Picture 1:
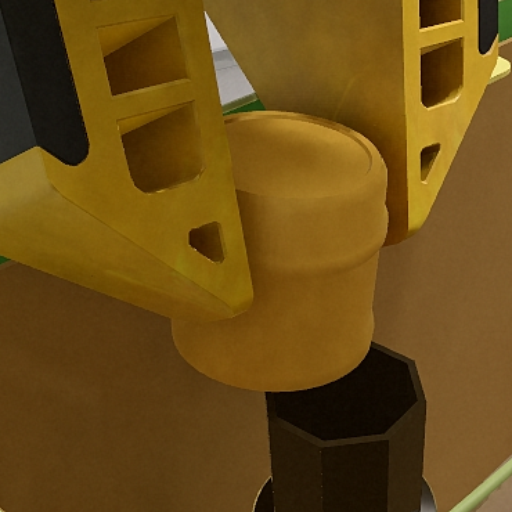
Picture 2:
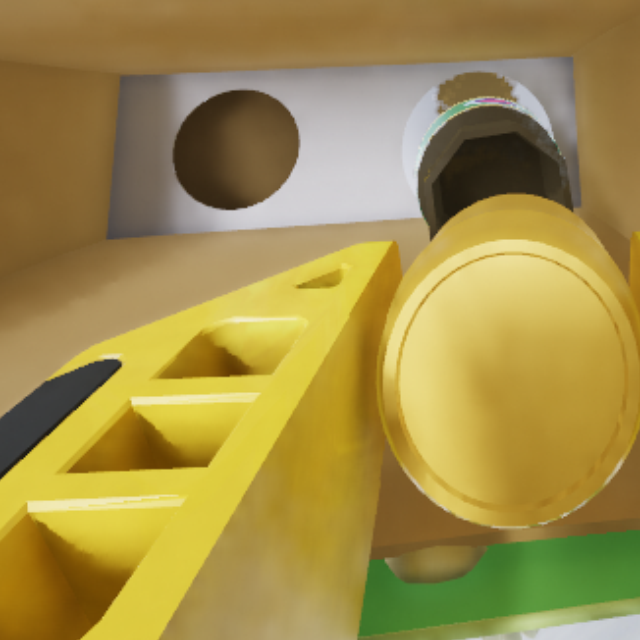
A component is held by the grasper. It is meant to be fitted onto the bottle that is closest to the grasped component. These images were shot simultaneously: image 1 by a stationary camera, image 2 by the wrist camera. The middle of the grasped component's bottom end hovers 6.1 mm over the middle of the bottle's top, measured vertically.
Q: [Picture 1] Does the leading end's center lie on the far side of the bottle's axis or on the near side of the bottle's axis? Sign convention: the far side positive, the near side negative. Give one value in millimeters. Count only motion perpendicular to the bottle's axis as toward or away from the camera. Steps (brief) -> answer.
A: Leading end at (274, 329), bottle at (344, 388)
Gap along the axis ≈ 6.1 mm
Pushed straight on, it lands at (275, 355)
Its miss has a component of 36.2 px to the far side
Scale that way ≈ 3.79 px/mm
Offset = 36.2 / 3.79 = 9.6 mm
So: +9.6
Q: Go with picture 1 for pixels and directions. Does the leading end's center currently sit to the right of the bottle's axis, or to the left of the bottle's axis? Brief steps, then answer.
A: Leading end at (274, 329), bottle at (344, 388)
Gap along the axis ≈ 6.1 mm
Pushed straight on, it lands at (275, 355)
Its miss has a component of 67.7 px left
Scale that way ≈ 5.86 px/mm
Offset = 67.7 / 5.86 = 11.6 mm
So: left
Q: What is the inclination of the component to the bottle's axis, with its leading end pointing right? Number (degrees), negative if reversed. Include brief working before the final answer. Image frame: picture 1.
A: Leading end at (274, 329)
30 mm back along its center line: (283, 174)
If it were straight, that would be at (264, 176)
The difference has a component of 19.2 px right
At about 6.58 px/mm, that's 19.2 / 6.58 = 2.9 mm
Its back end leans asin(2.9 / 30) = 6° that way, so its leading end points left
So: -6
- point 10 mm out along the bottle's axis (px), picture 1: (344, 343)
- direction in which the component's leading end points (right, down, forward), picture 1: [-0.16, 0.83, 0.54]
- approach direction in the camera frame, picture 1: [-0.07, 0.81, 0.59]
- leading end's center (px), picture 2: (515, 297)
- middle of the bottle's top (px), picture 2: (499, 200)
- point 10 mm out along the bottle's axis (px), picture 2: (503, 209)
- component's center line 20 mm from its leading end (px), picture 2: (513, 336)
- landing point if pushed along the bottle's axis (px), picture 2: (512, 287)
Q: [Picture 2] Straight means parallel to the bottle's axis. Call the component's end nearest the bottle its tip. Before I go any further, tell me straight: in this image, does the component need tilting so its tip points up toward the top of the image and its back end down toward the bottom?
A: Yes
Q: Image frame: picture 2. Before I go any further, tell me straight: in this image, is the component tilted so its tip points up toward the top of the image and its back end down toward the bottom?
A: No
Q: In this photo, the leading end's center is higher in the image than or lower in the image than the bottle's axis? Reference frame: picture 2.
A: lower
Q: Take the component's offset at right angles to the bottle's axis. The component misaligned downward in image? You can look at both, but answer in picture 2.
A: Yes
